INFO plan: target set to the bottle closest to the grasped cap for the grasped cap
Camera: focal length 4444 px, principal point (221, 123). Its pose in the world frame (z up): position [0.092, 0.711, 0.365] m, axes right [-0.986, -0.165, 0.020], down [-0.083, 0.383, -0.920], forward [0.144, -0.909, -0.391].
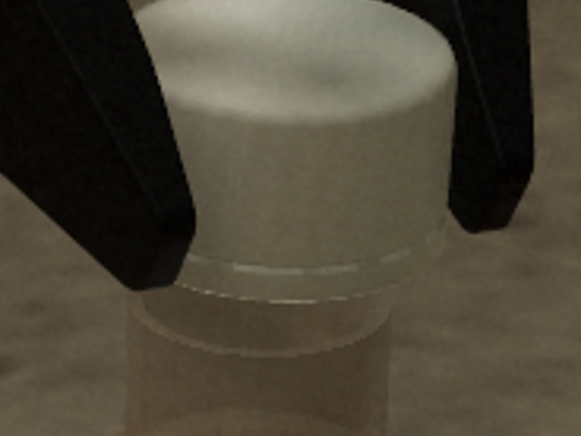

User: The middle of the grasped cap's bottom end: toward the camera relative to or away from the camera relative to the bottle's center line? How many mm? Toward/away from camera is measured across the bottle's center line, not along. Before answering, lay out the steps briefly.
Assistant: Lower end at (273, 229), bottle at (259, 297)
Gap along the axis ≈ 4.0 mm
Pushed straight on, it lands at (272, 267)
Its miss has a component of 30.1 px away from the camera
Scale that way ≈ 4.51 px/mm
Offset = 30.1 / 4.51 = 6.7 mm
Answer: away, 6.7 mm

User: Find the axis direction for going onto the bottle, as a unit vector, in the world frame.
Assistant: [0.00, 0.00, -1.00]

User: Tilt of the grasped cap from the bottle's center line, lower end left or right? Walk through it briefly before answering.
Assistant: Lower end at (273, 229)
10 mm back along its center line: (279, 132)
If it were straight, that would be at (276, 132)
The difference has a component of 3.0 px right
At about 10.68 px/mm, that's 3.0 / 10.68 = 0.3 mm
Its back end leans asin(0.3 / 10) = 2° that way, so its lower end points left
Answer: left

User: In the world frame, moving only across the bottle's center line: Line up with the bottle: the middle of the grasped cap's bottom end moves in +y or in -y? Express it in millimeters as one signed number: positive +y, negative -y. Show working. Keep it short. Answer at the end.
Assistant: Move right ≈ -1.2 mm, along [-0.99, -0.14, 0.00]
Move away from the camera ≈ -6.7 mm, along [0.14, -0.99, 0.00]
y: -1.2 × -0.14 + -6.7 × -0.99 = 6.8 mm
Answer: 6.8

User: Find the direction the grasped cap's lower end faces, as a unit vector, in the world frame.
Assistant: [0.03, 0.00, -1.00]

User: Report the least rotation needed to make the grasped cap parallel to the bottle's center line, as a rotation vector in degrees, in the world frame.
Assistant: [0, 2, 0]

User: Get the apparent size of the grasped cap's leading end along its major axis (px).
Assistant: 342 px

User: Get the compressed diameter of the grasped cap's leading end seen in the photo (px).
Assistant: 144 px

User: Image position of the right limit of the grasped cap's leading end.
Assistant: (445, 238)

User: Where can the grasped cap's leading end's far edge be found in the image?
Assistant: (275, 159)

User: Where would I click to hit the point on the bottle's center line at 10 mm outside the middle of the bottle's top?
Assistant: (262, 199)

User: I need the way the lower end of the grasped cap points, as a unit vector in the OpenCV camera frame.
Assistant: [-0.05, 0.92, 0.40]
